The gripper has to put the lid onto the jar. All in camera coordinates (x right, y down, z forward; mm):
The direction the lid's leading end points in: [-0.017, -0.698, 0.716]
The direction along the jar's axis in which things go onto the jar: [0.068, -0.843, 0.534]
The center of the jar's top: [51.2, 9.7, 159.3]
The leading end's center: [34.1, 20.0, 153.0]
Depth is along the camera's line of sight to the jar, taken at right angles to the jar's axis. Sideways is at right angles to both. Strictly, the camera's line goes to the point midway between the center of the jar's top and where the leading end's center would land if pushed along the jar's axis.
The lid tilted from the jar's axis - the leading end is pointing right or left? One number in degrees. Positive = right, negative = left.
-8
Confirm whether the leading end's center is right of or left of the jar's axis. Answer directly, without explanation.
Left
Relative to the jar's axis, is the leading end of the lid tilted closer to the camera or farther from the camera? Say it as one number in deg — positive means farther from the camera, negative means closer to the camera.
12
